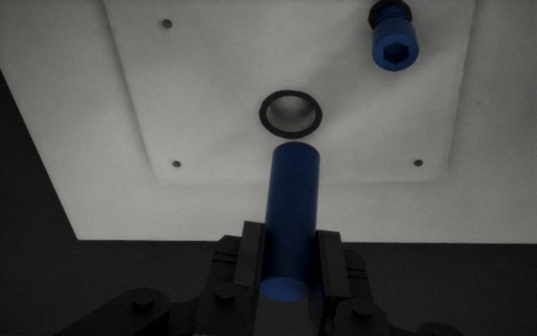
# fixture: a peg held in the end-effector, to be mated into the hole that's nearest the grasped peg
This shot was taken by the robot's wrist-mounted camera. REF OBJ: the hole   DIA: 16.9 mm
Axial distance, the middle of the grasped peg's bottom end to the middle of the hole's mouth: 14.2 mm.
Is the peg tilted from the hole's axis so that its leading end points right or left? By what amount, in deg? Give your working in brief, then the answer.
Leading end at (296, 156)
30 mm back along its center line: (289, 231)
If it were straight, that would be at (292, 224)
The difference has a component of 2.2 px left
At about 3.27 px/mm, that's 2.2 / 3.27 = 0.7 mm
Its rear end leans asin(0.7 / 30) = 1° that way, so its leading end points right
Answer: right, 1°
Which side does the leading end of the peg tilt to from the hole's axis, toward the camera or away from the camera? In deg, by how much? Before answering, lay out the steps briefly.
Leading end at (296, 156)
30 mm back along its center line: (289, 231)
If it were straight, that would be at (292, 224)
The difference has a component of 8.1 px away from the camera
At about 2.1 px/mm, that's 8.1 / 2.1 = 3.9 mm
Its rear end leans asin(3.9 / 30) = 7° that way, so its leading end points toward the camera
Answer: toward, 7°
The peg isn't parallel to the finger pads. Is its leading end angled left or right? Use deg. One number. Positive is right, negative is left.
0
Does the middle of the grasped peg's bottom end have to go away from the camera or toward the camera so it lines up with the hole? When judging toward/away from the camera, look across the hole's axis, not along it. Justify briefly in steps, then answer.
Leading end at (296, 156), hole at (290, 115)
Gap along the axis ≈ 14.2 mm
Pushed straight in, it lands at (297, 128)
Its miss has a component of 12.4 px away from the camera
Scale that way ≈ 2.17 px/mm
Offset = 12.4 / 2.17 = 5.7 mm
Answer: toward
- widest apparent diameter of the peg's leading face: 48 px
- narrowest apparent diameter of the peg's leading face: 30 px
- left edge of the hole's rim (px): (266, 113)
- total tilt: 8°
